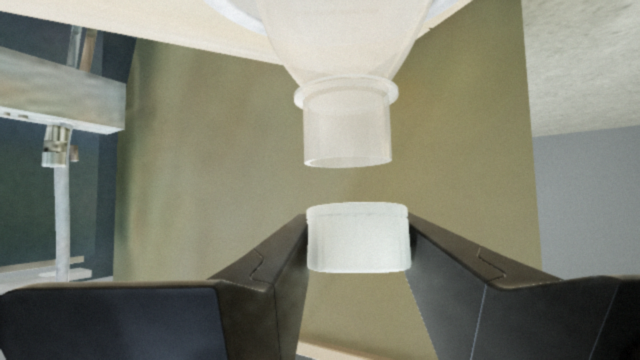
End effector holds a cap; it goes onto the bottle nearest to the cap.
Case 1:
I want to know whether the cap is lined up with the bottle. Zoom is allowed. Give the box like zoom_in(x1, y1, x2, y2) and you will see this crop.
zoom_in(250, 110, 430, 290)
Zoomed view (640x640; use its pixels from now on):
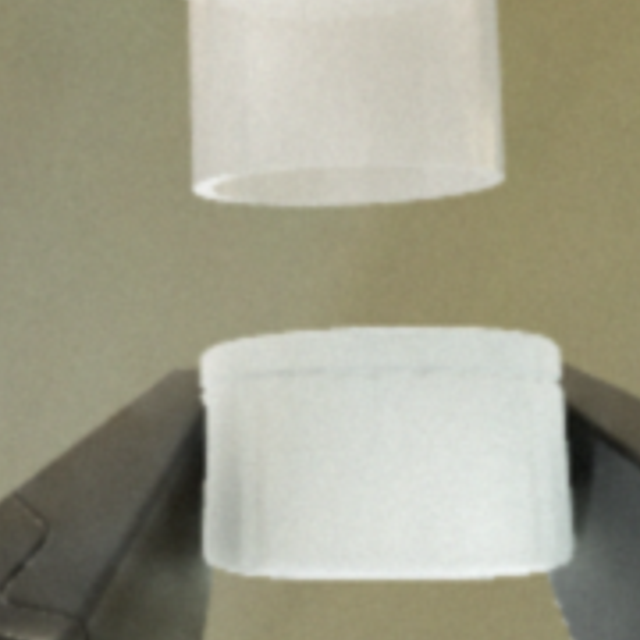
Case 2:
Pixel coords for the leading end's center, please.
[376, 351]
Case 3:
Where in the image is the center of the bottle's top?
[346, 187]
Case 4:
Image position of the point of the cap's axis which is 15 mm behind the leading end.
[383, 518]
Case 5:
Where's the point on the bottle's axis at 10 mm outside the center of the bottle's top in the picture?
[350, 311]
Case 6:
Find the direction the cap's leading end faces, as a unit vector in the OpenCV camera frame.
[-0.01, -0.98, 0.21]
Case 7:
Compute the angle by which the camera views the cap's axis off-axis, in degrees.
83.4°
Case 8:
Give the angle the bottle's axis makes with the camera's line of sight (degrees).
82.1°
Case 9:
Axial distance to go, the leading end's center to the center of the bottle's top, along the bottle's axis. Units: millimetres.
13.4 mm
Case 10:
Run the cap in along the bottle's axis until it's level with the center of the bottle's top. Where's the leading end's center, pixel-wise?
[372, 206]
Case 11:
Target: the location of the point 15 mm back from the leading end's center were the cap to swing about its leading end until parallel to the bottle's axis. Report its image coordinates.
[382, 515]
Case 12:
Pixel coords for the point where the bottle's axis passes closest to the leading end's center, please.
[351, 354]
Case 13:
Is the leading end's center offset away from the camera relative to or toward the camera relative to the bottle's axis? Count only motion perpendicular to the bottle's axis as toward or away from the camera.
away
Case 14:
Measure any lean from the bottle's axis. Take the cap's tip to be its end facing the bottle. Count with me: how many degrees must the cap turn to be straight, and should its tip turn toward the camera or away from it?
7.5 degrees, toward the camera.
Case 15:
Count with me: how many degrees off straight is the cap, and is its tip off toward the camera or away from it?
7.5 degrees, away from the camera.
